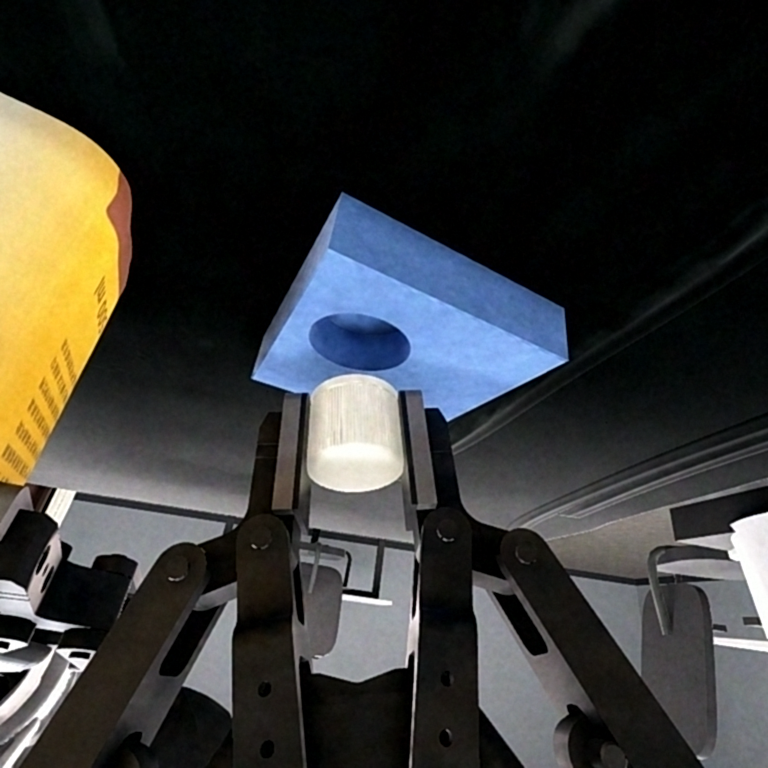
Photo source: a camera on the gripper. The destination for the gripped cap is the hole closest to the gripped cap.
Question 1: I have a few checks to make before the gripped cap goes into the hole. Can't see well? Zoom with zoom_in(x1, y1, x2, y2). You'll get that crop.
zoom_in(240, 240, 490, 490)
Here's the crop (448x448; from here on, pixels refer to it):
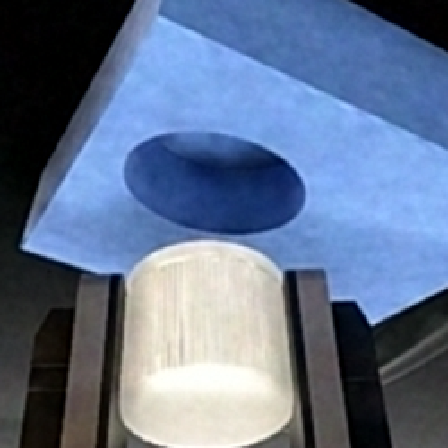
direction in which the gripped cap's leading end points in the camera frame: [-0.06, -0.78, 0.63]
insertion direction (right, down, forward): [0.12, -0.88, 0.46]
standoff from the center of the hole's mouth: 13 mm
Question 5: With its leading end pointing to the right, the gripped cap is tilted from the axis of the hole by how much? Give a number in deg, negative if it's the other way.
-9
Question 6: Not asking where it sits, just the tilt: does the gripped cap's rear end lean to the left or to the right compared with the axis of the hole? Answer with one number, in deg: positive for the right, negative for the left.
9
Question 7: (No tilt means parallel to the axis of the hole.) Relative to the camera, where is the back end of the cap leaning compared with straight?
Toward the camera
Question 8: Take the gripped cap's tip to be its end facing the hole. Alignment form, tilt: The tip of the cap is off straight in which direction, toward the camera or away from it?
The tip is off straight by 12° away from the camera.
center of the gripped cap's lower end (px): (205, 291)
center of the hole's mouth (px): (214, 188)
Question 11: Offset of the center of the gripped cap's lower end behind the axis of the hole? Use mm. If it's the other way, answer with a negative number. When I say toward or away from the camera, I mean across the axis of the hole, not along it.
15
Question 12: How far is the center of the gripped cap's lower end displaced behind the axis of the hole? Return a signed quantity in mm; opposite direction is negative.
15
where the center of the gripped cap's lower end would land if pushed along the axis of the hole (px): (216, 229)
